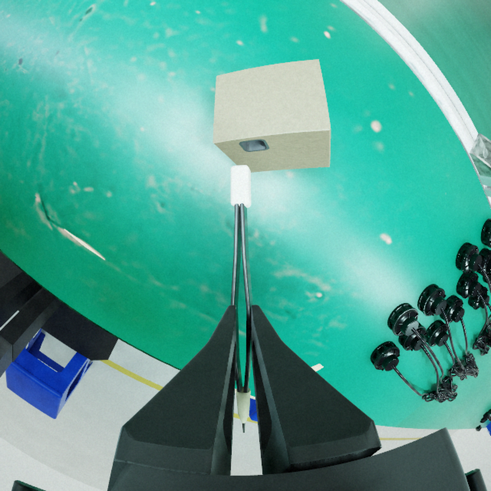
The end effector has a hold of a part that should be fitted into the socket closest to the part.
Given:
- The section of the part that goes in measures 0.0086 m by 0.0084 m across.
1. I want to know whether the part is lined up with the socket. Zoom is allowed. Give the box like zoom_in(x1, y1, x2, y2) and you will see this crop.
zoom_in(190, 110, 330, 250)
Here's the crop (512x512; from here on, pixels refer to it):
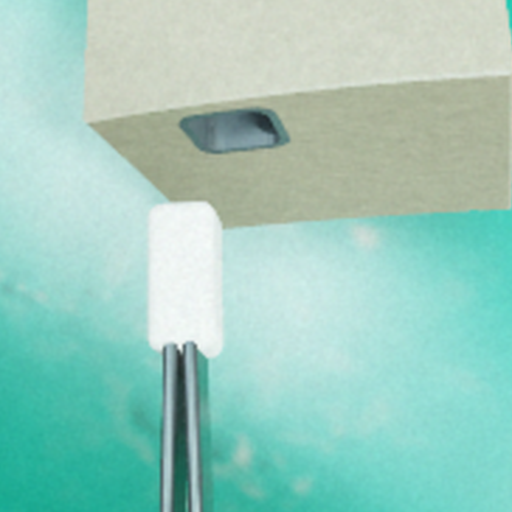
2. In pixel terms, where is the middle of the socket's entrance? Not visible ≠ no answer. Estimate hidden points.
[235, 131]
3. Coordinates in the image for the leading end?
[185, 209]
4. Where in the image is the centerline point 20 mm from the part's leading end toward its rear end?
[186, 362]
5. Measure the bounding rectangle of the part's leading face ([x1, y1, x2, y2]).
[145, 196, 223, 222]
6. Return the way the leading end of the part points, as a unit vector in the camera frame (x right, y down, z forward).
[-0.01, -1.00, 0.02]
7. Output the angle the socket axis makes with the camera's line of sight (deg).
65 degrees
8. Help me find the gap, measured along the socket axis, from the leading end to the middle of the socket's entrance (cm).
1.12 cm
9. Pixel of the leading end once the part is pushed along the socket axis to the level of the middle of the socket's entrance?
[185, 131]
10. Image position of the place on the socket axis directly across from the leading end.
[236, 210]
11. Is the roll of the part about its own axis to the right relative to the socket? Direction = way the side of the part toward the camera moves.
yes
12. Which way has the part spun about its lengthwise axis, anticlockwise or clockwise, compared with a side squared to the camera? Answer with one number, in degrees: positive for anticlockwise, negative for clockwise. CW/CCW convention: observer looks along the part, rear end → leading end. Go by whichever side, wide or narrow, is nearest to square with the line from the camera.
11
